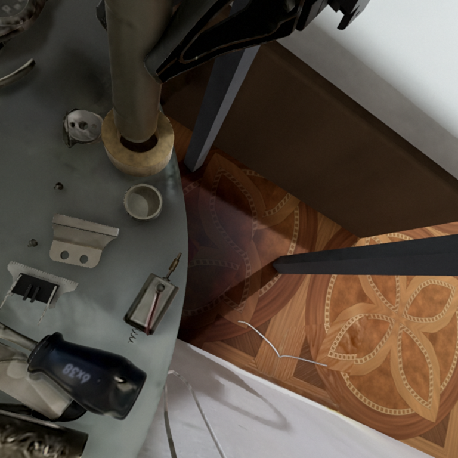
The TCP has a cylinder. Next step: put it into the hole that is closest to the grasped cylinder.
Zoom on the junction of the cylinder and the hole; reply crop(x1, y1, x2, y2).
crop(30, 40, 210, 220)
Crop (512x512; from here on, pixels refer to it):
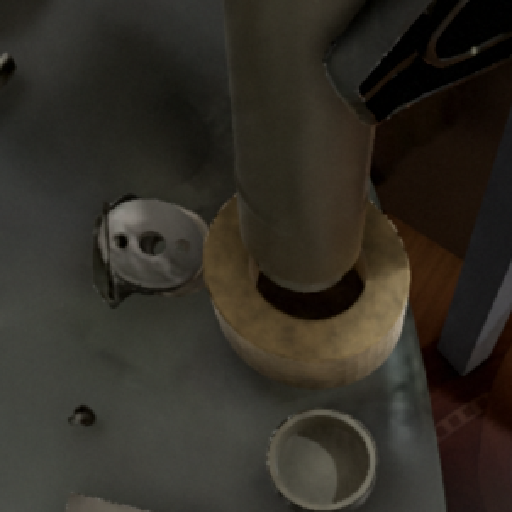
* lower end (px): (301, 252)
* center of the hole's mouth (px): (309, 266)
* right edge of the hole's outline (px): (367, 266)
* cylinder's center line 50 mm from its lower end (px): (306, 53)
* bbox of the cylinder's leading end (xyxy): [252, 212, 349, 293]
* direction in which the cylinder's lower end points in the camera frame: [-0.31, 0.28, 0.91]
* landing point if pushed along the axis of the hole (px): (302, 257)
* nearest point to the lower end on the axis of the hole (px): (308, 261)
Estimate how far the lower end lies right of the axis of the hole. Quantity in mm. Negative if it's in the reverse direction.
-1.3
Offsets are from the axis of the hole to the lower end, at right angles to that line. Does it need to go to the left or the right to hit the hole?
right
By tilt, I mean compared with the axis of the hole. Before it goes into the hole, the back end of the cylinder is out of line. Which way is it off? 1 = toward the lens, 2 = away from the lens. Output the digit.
2
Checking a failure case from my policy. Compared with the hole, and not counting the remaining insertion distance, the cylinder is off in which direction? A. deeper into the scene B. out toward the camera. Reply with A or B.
A
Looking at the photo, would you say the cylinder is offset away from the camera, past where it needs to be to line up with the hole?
Yes
